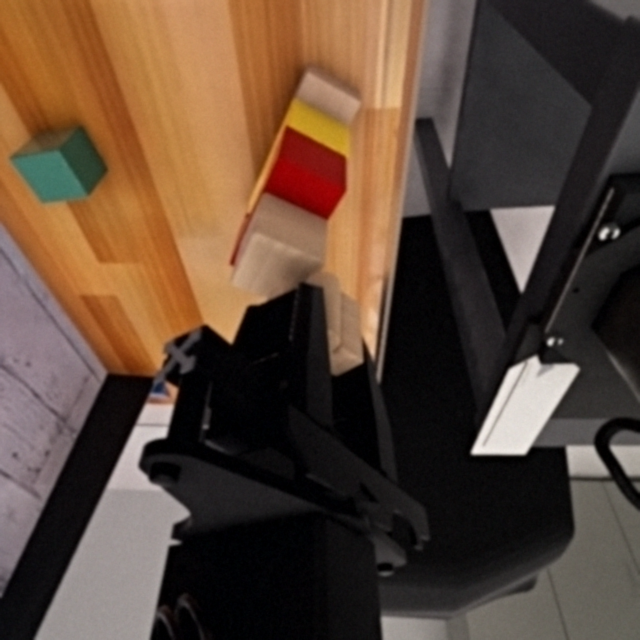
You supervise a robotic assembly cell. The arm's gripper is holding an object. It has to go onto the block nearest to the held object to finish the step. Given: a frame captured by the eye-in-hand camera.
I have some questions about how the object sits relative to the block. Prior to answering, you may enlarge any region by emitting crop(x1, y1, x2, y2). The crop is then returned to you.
crop(180, 160, 510, 490)
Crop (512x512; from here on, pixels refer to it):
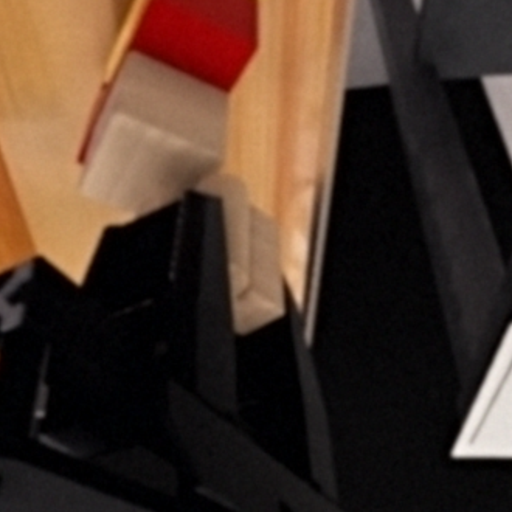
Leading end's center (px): (209, 215)
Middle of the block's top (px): (149, 179)
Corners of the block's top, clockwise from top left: (113, 114), (228, 161), (179, 234), (75, 196)
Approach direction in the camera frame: [0.04, -0.74, 0.67]
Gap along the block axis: 10.5 mm
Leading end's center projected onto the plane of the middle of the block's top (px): (211, 186)
